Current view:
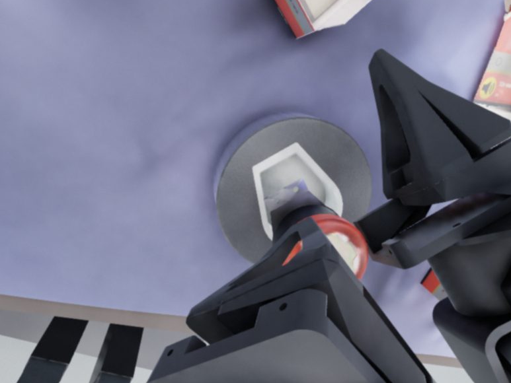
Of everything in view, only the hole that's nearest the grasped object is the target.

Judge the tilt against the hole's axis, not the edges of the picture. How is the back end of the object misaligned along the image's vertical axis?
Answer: Tilted up
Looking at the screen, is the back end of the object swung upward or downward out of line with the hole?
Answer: upward
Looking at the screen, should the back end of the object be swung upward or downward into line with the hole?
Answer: downward
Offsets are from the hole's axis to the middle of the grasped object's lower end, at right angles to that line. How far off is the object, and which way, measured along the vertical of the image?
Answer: 8.2 mm toward the bottom
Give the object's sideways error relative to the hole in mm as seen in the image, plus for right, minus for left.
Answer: -4.3 mm
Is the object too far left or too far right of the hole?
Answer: left
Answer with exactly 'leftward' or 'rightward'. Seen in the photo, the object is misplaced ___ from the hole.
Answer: leftward
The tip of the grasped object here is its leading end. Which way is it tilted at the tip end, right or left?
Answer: right
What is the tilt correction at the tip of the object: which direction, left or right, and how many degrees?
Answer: Left, 3°
